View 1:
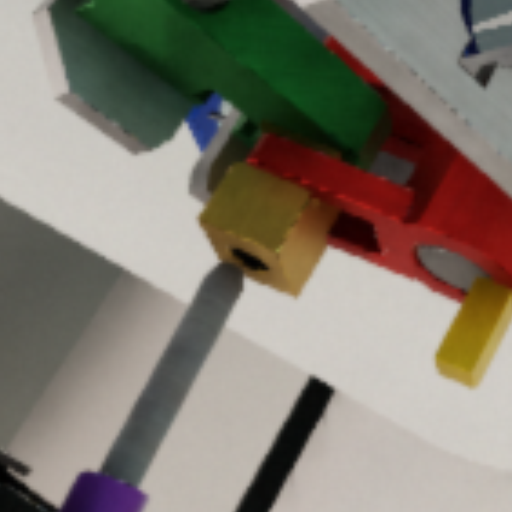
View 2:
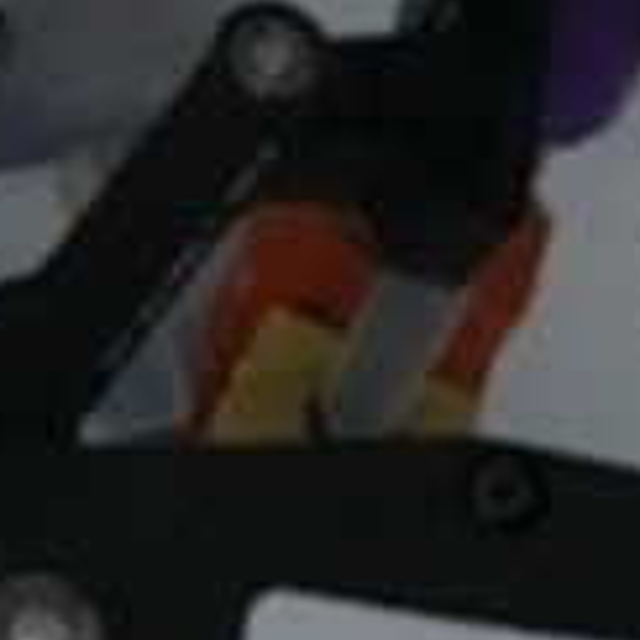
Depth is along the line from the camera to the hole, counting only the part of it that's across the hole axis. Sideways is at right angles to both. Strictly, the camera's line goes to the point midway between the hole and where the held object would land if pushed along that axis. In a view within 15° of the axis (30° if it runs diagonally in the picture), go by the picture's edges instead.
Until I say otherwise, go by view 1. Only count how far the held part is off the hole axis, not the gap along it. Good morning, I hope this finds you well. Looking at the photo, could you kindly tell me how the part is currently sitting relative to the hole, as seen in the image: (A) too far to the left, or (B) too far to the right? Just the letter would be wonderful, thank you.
A
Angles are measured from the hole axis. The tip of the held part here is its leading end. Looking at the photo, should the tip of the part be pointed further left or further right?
It should be pointed further right.
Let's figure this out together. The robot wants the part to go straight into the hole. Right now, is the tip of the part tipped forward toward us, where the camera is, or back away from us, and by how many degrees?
Back away from us, 2 degrees.
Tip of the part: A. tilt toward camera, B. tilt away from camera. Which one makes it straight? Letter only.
A
